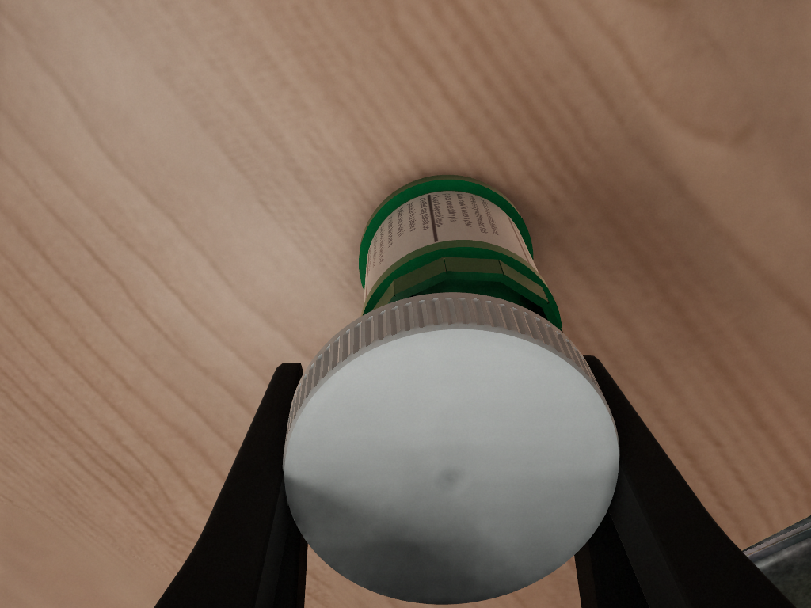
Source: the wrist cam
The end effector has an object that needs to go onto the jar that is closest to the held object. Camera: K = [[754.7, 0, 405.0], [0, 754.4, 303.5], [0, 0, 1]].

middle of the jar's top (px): (464, 366)
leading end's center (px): (446, 436)
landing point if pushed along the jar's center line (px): (434, 337)
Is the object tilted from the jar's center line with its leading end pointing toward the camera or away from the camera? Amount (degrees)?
away, 1°
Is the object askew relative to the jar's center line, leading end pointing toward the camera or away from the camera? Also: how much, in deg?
away, 1°
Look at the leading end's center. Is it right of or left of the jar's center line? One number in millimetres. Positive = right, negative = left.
-4.1
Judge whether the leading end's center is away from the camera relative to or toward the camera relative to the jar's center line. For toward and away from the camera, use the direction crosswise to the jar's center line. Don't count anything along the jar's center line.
toward
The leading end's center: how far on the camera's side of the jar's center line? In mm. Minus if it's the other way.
+6.3
